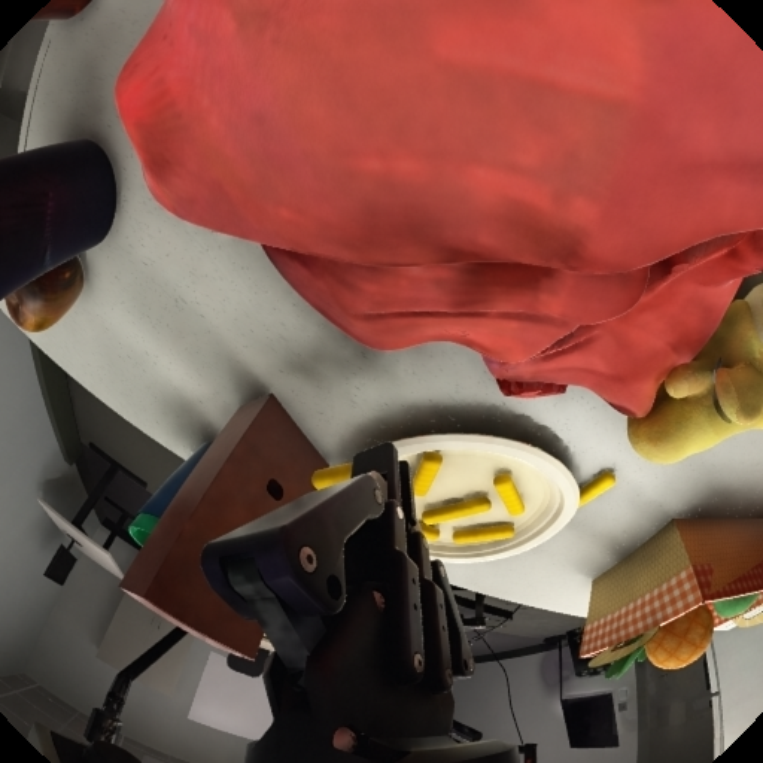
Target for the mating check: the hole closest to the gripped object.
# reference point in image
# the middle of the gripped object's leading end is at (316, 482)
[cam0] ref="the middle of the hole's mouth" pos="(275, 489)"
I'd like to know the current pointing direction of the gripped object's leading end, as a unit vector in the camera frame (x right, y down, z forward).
[-0.87, 0.31, 0.37]

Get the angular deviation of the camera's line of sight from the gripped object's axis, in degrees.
53

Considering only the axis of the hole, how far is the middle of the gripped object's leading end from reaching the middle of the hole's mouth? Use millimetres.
27 mm

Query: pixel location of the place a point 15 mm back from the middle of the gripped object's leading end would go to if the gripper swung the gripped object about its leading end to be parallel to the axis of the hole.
(338, 478)

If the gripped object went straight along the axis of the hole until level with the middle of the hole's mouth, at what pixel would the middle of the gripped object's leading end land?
(280, 488)

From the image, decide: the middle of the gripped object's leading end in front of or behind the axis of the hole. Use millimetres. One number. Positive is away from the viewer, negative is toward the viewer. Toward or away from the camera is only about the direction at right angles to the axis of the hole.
5

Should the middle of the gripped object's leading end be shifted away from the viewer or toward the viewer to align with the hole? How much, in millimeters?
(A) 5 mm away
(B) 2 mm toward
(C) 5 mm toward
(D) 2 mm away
C
